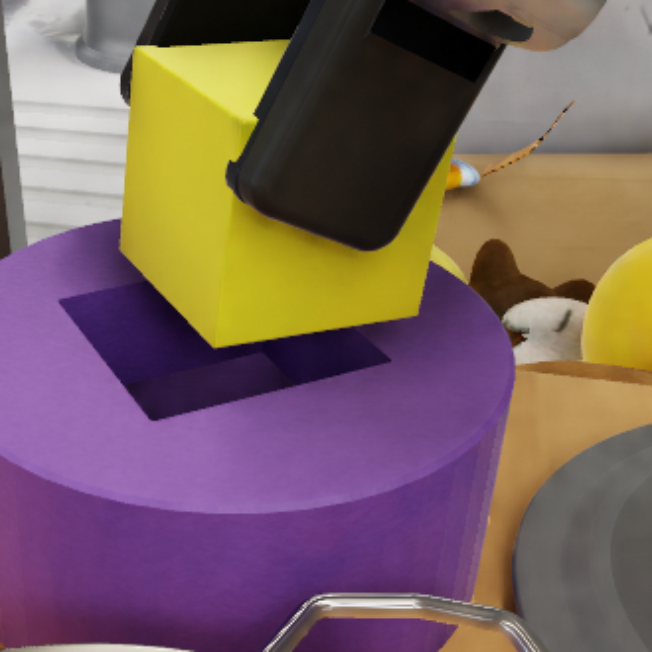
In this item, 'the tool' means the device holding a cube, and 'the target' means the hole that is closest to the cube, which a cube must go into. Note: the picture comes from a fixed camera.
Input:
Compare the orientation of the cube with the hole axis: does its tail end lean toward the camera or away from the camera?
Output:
away
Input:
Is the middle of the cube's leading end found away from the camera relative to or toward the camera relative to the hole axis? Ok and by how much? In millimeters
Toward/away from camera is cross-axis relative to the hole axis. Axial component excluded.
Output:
away, 2.8 mm
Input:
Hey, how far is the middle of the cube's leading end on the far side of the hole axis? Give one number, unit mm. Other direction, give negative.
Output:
2.8
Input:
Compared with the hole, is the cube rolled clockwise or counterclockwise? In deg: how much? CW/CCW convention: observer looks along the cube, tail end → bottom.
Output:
counterclockwise, 0.6°
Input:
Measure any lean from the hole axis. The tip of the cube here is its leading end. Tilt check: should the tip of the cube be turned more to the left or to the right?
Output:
right
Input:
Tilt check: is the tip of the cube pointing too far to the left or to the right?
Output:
left
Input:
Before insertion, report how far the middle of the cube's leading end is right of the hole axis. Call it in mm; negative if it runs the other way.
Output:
5.9
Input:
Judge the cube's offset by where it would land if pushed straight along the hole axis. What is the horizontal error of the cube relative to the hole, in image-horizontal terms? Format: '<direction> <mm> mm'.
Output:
right 5.9 mm
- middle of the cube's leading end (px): [262, 281]
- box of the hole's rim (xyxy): [56, 254, 393, 422]
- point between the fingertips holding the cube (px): [247, 176]
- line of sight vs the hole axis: 59.5°
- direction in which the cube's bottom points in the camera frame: [-0.04, 0.85, 0.52]
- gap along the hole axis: 6.0 mm
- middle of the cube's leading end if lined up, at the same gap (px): [217, 290]
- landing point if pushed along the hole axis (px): [260, 320]
